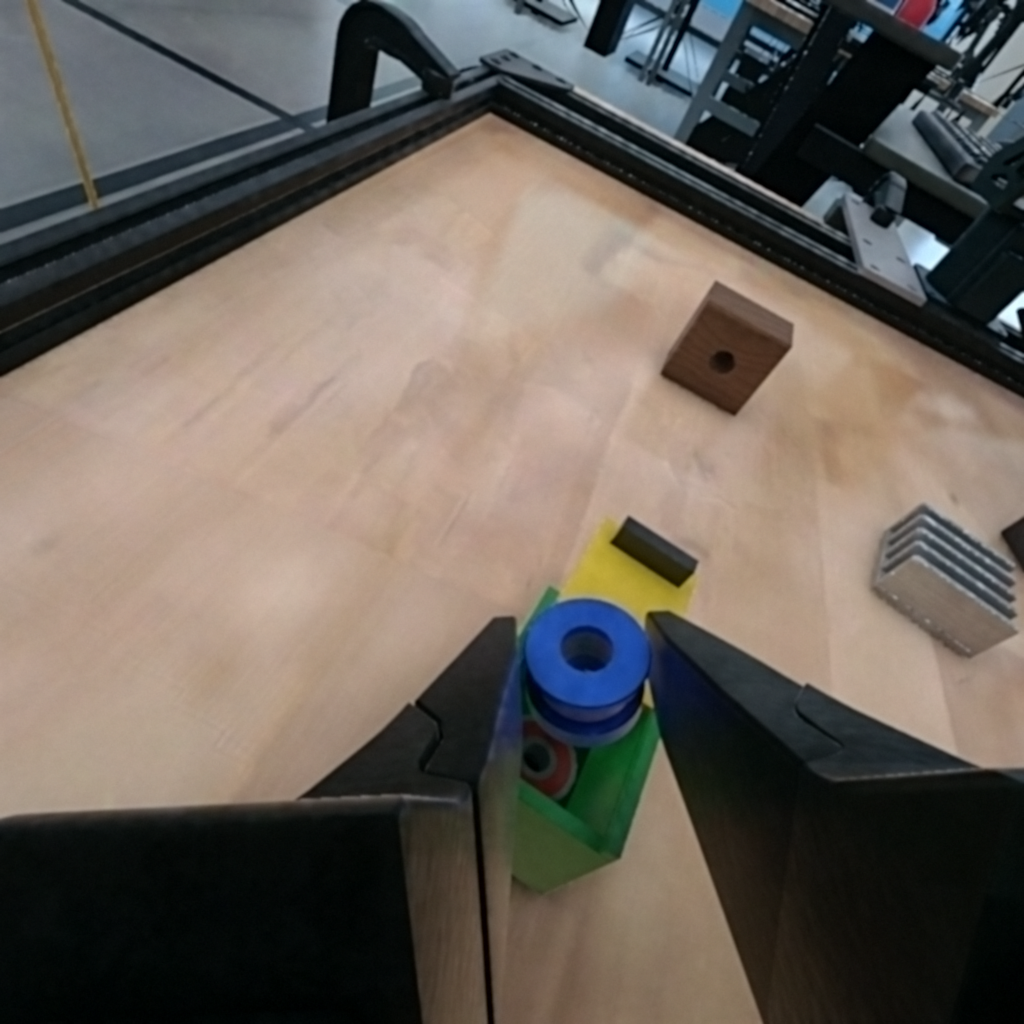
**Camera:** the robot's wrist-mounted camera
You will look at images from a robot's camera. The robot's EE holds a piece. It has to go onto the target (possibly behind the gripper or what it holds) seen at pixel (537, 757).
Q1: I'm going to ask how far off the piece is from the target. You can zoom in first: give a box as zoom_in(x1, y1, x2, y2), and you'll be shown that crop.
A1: zoom_in(450, 590, 750, 890)
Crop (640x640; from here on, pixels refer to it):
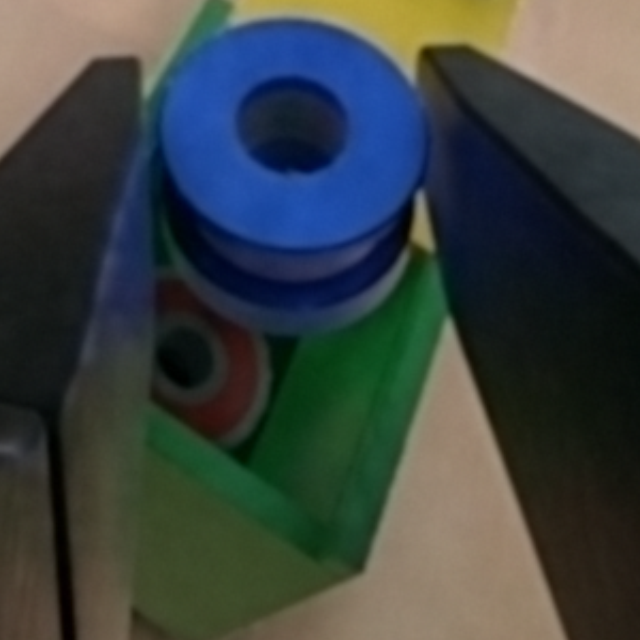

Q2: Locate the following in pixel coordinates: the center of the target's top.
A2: (185, 357)

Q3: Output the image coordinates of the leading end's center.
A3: (286, 216)

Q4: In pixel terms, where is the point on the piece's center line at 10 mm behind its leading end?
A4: (290, 152)

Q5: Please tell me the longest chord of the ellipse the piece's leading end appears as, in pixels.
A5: 249

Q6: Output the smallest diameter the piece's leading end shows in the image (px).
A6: 224

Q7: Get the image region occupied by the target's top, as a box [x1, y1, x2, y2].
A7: [95, 263, 273, 459]

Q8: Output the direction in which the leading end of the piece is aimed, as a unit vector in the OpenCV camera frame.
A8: [0.05, 0.69, 0.72]

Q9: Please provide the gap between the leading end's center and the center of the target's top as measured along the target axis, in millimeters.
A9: 32.2

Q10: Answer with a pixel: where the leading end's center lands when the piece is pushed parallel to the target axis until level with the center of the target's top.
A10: (147, 349)

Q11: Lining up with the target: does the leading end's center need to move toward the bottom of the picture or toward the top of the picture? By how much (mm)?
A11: 0.2 mm down

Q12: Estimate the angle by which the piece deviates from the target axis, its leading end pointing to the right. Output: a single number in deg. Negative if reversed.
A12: 23.0

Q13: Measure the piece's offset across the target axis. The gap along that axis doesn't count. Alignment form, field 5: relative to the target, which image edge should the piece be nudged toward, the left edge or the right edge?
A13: Right edge

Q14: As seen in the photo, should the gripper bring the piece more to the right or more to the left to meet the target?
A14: It should bring it more to the right.

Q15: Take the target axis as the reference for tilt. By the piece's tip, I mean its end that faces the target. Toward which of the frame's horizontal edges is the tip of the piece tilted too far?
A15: Toward the bottom edge
